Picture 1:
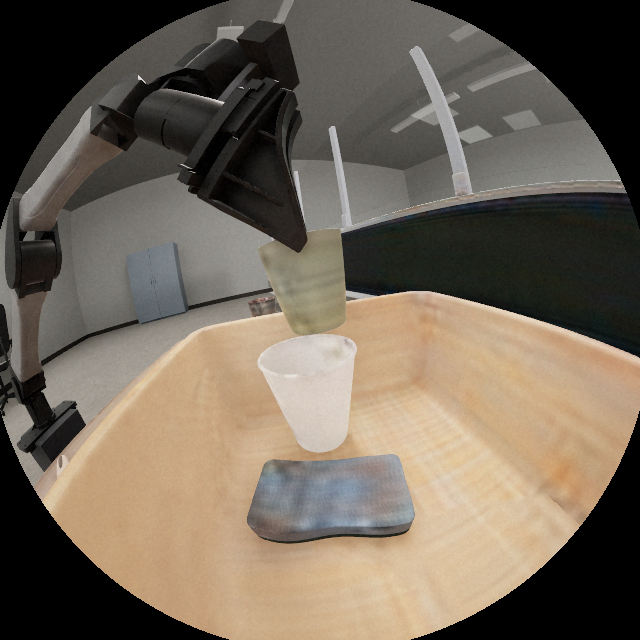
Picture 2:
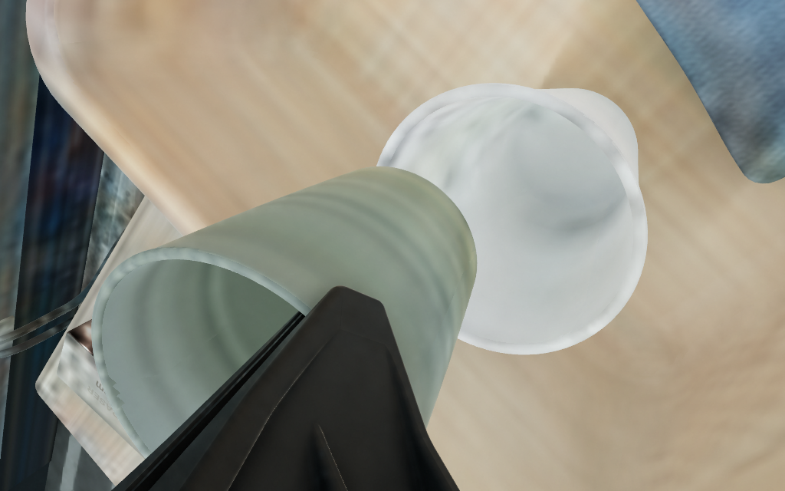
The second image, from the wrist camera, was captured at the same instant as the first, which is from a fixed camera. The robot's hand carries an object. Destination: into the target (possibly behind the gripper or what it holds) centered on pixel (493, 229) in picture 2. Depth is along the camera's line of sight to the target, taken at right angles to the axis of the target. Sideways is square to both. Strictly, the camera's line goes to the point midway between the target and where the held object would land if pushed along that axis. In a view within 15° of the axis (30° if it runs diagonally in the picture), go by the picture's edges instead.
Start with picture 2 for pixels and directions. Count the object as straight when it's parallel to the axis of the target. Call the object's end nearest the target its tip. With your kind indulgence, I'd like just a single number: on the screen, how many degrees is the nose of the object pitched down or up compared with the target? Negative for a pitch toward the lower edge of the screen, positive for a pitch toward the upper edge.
+5°
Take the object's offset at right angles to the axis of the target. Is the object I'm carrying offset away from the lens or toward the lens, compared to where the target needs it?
It's offset away from the lens.
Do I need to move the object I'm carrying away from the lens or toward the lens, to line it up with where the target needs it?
I need to move it toward the lens.
